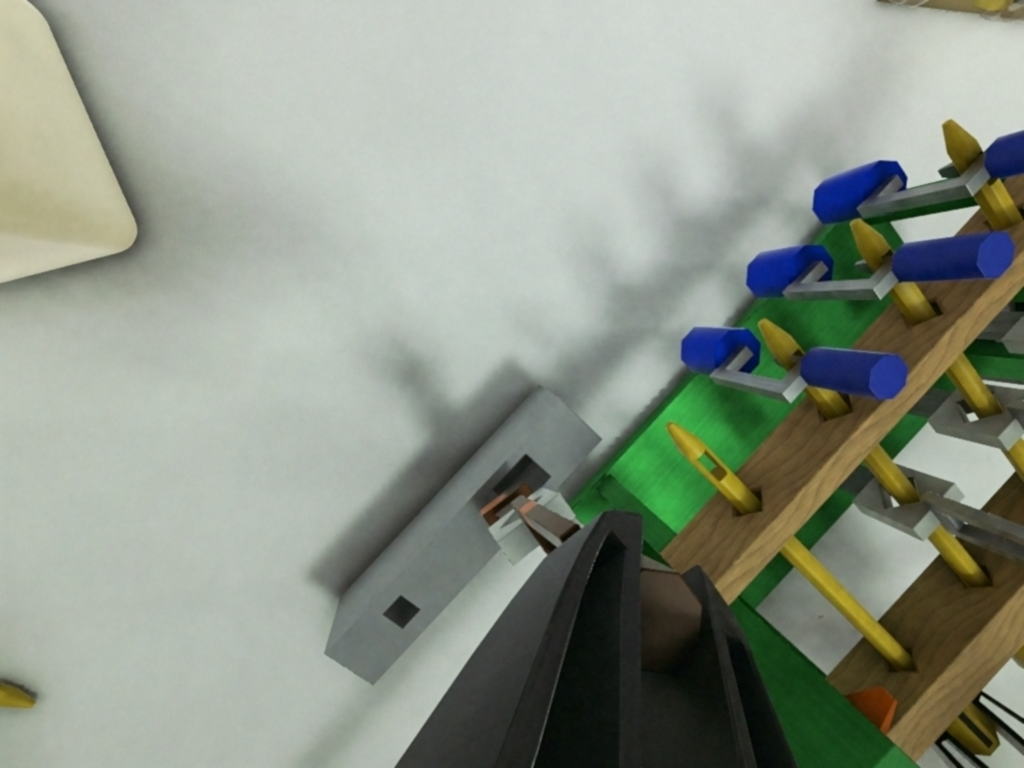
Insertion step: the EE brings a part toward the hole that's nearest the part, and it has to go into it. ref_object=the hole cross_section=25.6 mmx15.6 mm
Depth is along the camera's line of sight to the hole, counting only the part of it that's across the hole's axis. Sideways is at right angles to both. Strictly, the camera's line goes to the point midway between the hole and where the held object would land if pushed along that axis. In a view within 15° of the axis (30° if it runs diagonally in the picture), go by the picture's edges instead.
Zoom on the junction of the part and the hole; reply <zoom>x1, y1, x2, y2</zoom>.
<zoom>340, 430, 640, 730</zoom>
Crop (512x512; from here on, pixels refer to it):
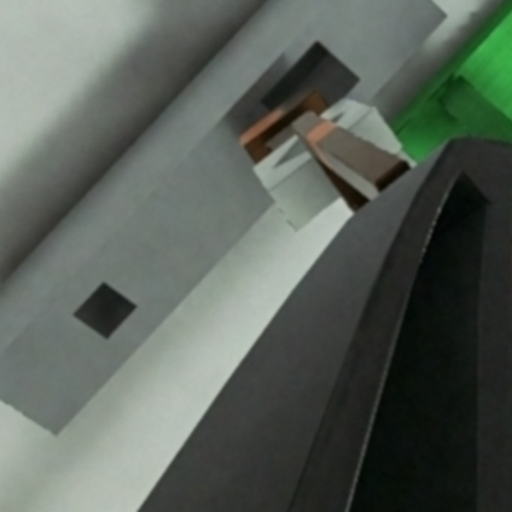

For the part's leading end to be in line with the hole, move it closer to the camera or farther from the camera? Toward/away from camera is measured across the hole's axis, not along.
Closer

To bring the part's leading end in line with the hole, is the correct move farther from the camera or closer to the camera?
Closer

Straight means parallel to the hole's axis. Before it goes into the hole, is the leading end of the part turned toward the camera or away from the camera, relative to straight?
away

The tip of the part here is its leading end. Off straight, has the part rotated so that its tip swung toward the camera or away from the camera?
Away from the camera

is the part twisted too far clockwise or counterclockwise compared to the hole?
clockwise

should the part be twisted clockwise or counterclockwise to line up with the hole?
counterclockwise
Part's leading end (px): [283, 128]
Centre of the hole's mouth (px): [303, 98]
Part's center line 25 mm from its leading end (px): [301, 142]
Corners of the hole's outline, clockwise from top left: [316, 39], [361, 79], [290, 155], [244, 117]
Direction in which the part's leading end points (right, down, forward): [-0.15, 0.15, 0.98]
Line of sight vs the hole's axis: 25°
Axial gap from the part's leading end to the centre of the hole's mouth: 0.68 cm
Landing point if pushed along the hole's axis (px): [279, 117]
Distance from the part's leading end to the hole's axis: 0.75 cm
